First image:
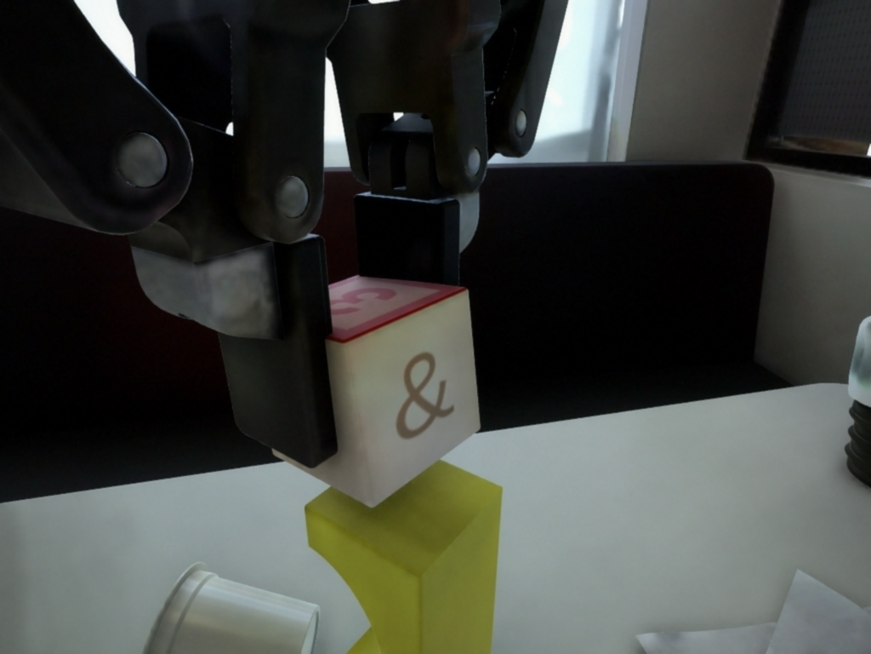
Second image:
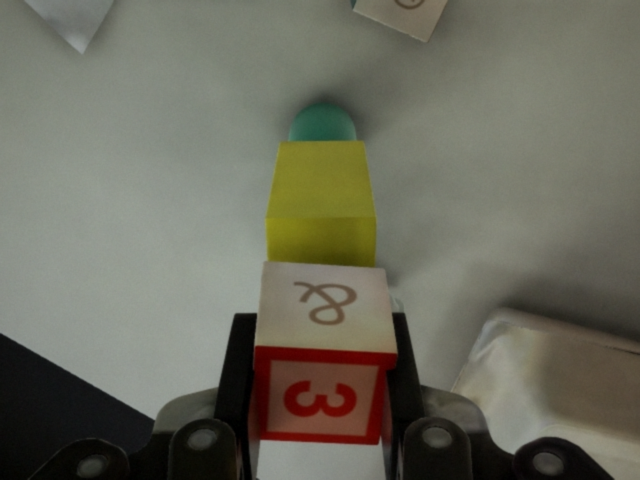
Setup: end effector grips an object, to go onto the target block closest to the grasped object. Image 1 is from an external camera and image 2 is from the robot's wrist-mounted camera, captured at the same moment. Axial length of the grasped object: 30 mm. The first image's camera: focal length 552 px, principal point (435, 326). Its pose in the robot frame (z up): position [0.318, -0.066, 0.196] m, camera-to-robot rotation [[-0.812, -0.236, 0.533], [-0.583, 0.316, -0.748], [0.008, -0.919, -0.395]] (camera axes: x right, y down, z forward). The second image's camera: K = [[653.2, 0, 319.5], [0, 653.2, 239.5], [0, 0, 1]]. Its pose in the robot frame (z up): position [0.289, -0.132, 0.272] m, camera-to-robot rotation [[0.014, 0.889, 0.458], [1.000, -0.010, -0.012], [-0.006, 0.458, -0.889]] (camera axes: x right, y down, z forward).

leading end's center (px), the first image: (377, 442)
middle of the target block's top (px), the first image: (406, 496)
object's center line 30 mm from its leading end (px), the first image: (354, 301)
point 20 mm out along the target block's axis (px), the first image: (404, 410)
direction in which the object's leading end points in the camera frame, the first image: [0.11, 0.94, 0.33]
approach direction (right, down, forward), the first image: [-0.01, 0.92, 0.39]
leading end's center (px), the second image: (319, 310)
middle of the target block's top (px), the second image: (321, 266)
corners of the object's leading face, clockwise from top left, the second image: (262, 259), (385, 267), (369, 355), (258, 349)
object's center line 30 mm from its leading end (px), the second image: (320, 399)
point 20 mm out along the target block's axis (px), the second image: (321, 308)
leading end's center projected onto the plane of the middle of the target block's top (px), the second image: (319, 291)
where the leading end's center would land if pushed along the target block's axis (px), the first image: (379, 479)
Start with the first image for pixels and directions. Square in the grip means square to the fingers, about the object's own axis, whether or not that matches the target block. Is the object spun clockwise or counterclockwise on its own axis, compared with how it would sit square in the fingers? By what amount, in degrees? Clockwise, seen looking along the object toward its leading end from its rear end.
clockwise, 5°
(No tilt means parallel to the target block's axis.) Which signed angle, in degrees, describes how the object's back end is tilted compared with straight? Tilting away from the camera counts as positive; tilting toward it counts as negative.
+4°
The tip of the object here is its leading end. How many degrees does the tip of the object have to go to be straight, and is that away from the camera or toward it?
4°, away from the camera
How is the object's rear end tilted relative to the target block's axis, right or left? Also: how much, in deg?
left, 6°
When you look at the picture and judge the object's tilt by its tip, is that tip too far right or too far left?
The tip is too far right.
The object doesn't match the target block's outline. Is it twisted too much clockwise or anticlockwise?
clockwise
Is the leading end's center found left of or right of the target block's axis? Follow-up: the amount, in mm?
left, 5.4 mm
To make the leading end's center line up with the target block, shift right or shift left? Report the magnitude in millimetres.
right, 5.4 mm
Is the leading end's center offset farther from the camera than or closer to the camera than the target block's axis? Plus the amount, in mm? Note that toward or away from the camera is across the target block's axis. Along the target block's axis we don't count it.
farther, 5.5 mm
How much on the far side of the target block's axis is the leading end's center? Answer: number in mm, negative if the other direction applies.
5.5
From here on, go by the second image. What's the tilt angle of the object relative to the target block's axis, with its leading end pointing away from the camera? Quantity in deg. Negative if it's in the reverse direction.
-7
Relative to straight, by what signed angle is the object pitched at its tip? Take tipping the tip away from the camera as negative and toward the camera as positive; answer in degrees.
+7°
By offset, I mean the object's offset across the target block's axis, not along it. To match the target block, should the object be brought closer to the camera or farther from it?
Closer
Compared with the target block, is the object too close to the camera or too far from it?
Too far
